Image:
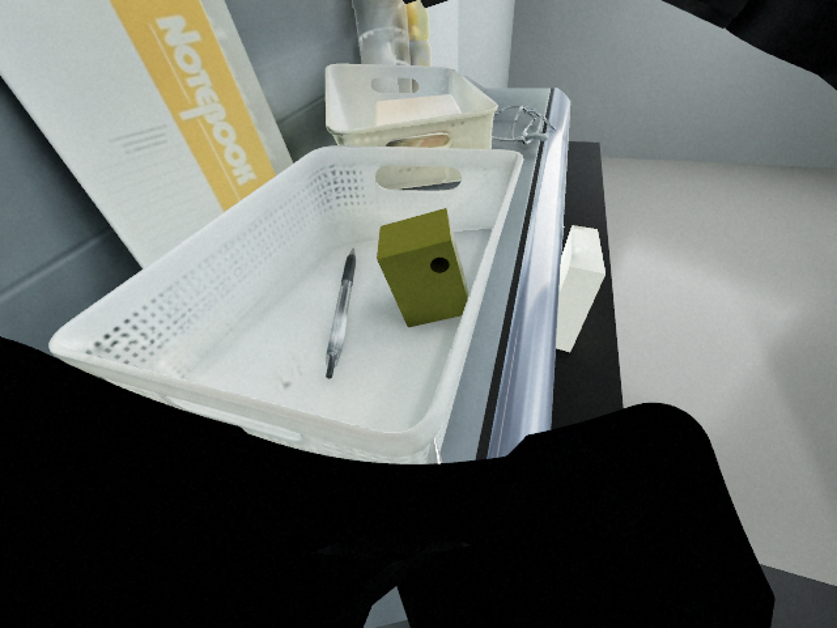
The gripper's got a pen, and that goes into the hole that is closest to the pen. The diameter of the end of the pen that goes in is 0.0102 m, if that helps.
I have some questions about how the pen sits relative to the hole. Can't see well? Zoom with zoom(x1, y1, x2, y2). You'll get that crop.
zoom(250, 220, 620, 590)
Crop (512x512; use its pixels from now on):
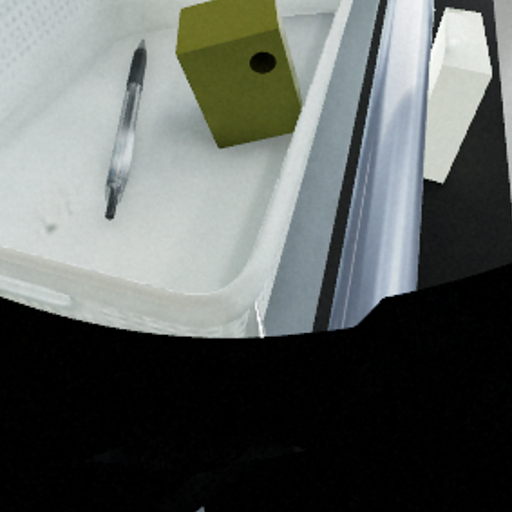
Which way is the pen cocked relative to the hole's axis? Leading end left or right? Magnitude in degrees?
Hard to tell from this view: somewhere between 24° left and 6° right. A closer look or another angle would help.
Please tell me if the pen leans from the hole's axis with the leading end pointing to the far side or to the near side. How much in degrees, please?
Can't tell exactly from this view: probably between 8° to the near side and 23° to the far side. I'd look again from closer, or from another side.
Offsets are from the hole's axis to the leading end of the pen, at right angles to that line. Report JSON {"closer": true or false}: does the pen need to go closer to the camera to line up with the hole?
{"closer": false}
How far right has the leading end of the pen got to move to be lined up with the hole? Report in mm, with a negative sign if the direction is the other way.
9
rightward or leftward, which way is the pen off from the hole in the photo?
leftward
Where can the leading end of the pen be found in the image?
[253, 304]
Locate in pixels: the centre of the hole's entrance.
[262, 62]
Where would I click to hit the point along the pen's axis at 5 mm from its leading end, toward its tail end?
[254, 322]
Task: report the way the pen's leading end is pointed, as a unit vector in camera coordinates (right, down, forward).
[-0.02, -0.69, 0.72]
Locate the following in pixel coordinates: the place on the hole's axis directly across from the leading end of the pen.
[287, 314]
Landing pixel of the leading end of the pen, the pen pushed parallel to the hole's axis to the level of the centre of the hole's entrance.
[241, 51]
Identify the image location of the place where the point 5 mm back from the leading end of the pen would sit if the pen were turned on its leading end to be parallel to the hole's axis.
[254, 322]
